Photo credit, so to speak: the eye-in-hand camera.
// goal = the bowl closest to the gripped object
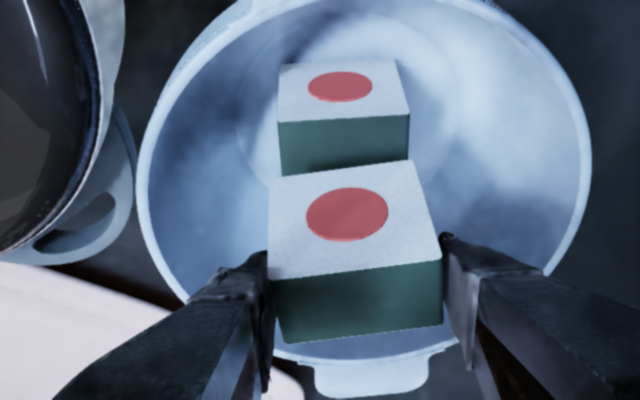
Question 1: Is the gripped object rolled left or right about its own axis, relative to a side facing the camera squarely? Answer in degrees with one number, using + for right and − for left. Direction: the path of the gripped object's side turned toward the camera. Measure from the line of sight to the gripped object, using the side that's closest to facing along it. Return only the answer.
0
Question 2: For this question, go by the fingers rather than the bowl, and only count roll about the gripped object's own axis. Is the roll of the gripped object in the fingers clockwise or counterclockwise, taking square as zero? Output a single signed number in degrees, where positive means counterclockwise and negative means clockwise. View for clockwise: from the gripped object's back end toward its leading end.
5
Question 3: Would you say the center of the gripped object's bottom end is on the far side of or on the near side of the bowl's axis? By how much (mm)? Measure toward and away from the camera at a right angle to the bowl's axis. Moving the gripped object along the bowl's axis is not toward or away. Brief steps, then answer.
Leading end at (345, 200), bowl at (367, 212)
Gap along the axis ≈ 2.4 mm
Pushed straight in, it lands at (344, 195)
Its miss has a component of 21.3 px to the near side
Scale that way ≈ 3.12 px/mm
Offset = 21.3 / 3.12 = 6.8 mm
Final answer: Near side, 6.8 mm
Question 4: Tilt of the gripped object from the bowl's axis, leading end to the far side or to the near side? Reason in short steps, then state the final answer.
If it were straight, the gripped object would be seen about 35° from end-on
It's seen about 38° from end-on
Its back end leans 38 - 35 = 3° to the far side, so its leading end points to the near side
Final answer: Near side
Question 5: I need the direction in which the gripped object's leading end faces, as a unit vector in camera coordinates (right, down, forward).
[-0.05, -0.61, 0.79]
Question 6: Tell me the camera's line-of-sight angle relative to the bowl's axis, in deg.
37°
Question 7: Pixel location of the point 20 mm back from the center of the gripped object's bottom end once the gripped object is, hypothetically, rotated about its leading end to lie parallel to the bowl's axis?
(353, 250)
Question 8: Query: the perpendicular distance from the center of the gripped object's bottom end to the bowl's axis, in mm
8.5 mm
